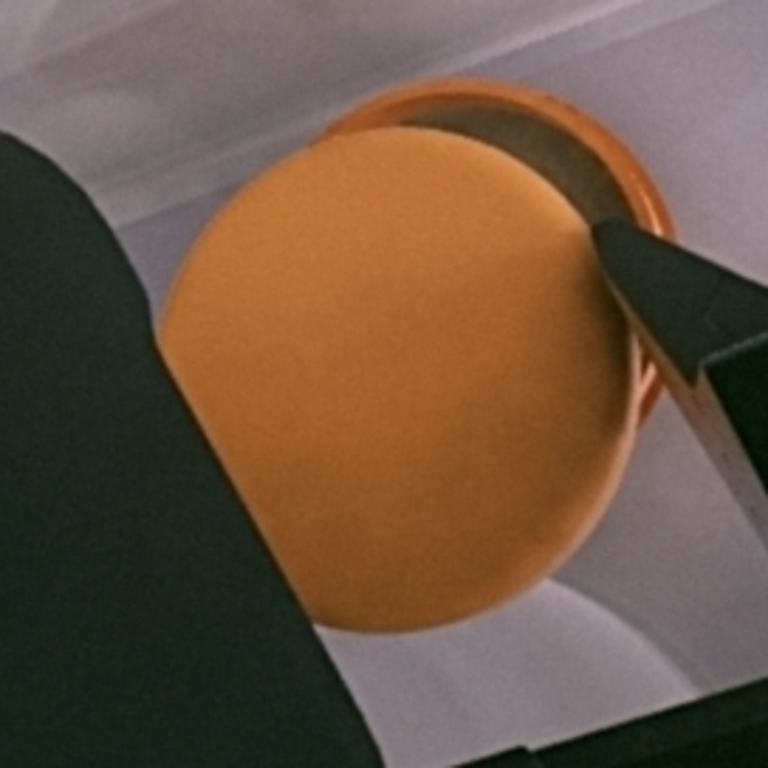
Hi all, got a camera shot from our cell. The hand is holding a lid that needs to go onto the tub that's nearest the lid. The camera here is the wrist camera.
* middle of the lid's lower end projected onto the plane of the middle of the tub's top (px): (406, 380)
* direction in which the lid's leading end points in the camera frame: [0.43, 0.19, 0.88]
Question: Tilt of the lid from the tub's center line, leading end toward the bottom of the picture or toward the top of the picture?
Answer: down
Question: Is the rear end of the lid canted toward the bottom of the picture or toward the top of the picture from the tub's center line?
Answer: up
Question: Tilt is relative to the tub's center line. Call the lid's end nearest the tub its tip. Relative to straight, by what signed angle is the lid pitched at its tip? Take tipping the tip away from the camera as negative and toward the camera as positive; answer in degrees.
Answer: +3°
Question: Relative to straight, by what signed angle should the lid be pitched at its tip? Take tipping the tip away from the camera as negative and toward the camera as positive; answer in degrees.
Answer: -3°
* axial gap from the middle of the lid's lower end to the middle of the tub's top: 7 mm
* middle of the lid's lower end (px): (391, 379)
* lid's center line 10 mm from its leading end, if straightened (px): (368, 379)
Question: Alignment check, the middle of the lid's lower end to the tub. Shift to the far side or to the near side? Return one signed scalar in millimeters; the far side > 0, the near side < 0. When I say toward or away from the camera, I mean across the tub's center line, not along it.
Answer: -3
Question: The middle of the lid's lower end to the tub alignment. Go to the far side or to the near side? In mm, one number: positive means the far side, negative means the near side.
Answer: -3
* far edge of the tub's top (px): (248, 263)
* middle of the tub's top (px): (438, 290)
